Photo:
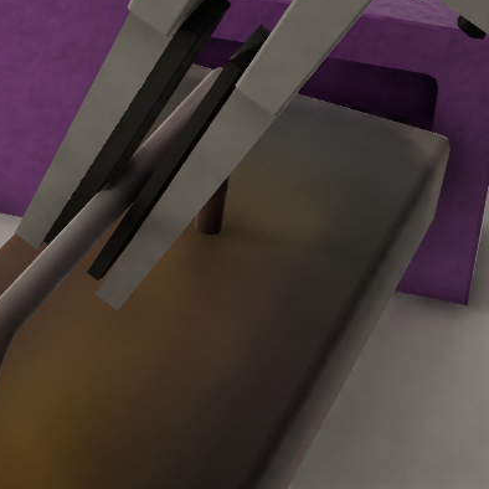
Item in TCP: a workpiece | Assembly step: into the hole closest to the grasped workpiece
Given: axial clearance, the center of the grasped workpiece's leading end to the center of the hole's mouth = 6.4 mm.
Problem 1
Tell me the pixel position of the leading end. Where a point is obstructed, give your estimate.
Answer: (307, 138)

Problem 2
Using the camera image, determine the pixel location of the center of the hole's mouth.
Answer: (286, 98)

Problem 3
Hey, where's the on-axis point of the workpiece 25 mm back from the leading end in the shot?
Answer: (271, 187)

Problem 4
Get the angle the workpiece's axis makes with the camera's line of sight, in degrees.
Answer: 28

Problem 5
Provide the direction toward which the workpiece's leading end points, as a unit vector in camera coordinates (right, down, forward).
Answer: [0.38, -0.36, 0.85]

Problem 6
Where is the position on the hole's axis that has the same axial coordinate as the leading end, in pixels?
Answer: (280, 114)

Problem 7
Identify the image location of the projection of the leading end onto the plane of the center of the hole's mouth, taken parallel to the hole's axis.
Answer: (312, 122)

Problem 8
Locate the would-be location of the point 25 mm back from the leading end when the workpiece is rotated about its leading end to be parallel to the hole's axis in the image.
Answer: (283, 204)

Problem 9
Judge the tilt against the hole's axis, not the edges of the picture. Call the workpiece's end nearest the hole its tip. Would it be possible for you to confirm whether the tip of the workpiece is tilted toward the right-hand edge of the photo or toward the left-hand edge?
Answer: It is tilted toward the right-hand edge.

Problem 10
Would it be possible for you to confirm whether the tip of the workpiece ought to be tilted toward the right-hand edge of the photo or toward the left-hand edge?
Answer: It ought to be tilted toward the left-hand edge.

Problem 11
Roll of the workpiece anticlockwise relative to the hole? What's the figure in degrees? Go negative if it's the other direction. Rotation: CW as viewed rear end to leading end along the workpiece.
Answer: -3

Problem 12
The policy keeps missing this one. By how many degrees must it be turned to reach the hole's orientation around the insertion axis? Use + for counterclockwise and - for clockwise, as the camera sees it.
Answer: 3°

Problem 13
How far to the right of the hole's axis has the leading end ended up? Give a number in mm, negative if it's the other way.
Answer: 7

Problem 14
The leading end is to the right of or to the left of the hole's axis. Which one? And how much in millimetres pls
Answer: 7 mm right

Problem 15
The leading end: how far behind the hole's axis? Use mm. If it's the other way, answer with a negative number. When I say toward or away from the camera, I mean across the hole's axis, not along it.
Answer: 3

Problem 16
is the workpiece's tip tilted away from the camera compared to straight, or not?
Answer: yes
